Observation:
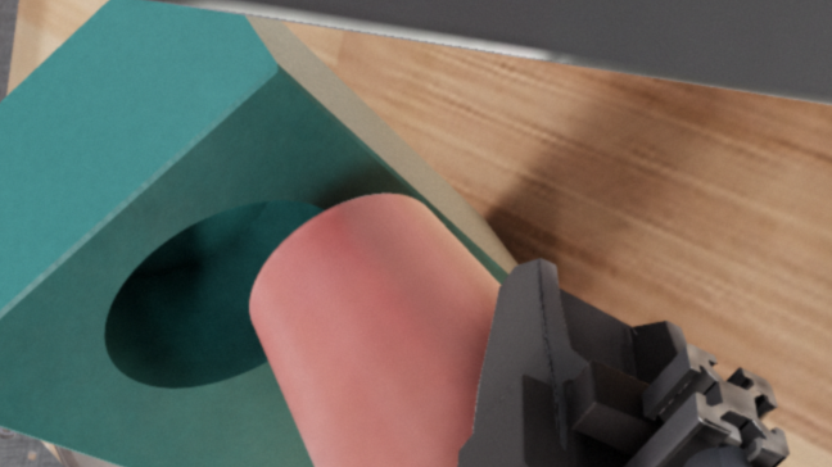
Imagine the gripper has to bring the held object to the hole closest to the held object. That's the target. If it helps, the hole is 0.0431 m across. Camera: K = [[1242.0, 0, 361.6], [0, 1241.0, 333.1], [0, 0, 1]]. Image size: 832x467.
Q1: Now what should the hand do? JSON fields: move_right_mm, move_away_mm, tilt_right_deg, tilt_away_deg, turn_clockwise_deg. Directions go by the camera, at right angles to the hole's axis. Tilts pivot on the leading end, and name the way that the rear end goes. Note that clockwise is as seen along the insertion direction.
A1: {"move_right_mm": -17.5, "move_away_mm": 4.9, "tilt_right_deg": -1, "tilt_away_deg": 1, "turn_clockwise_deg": 0}

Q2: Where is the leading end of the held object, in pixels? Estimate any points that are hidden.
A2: (343, 271)

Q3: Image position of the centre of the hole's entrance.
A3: (232, 300)

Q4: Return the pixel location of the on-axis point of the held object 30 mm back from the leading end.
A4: (439, 416)

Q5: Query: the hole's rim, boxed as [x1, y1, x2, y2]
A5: [105, 200, 351, 388]

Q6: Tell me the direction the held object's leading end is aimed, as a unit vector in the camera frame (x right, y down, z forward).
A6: [-0.46, -0.71, 0.53]

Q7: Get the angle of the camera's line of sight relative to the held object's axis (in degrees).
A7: 55 deg

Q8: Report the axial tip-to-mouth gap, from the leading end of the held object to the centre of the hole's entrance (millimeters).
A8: 9.6 mm

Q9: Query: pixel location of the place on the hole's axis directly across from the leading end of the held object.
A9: (256, 343)

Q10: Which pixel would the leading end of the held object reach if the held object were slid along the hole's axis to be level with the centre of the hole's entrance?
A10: (316, 229)
